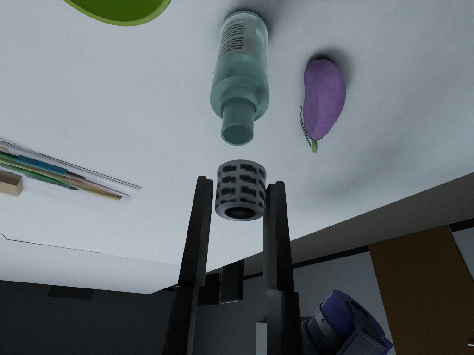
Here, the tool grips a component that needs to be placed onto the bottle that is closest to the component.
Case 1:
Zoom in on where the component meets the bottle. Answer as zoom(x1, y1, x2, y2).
zoom(170, 100, 320, 250)
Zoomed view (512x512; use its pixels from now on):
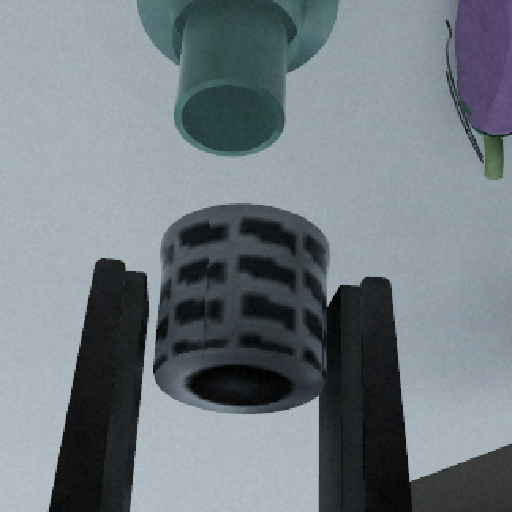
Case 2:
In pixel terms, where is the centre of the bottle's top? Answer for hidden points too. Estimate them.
(229, 120)
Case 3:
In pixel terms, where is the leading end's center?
(244, 253)
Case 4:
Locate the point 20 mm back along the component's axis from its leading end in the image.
(240, 366)
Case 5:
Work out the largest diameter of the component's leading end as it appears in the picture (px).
169 px
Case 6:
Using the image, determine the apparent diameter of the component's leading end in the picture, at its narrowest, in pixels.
90 px
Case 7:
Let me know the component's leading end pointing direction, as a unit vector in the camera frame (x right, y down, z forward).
[0.05, -0.85, 0.52]
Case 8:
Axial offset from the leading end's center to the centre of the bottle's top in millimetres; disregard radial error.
27 mm
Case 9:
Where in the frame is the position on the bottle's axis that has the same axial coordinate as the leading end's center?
(221, 246)
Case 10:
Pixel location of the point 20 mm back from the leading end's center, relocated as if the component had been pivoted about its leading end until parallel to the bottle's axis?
(239, 365)
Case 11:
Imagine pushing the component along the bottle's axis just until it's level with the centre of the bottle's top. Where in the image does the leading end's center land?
(250, 127)
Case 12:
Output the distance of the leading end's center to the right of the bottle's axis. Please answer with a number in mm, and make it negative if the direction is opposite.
4
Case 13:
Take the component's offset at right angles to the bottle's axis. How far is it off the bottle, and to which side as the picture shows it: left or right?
4 mm to the right
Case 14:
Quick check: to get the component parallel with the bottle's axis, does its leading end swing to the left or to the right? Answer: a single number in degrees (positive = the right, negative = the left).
0
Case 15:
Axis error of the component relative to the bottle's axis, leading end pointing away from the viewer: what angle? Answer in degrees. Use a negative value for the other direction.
-1
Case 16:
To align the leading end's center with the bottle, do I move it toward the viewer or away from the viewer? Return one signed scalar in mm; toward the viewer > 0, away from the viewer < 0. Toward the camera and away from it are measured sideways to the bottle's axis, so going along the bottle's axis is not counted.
2
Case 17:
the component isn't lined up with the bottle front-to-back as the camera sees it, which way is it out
back, away from the camera
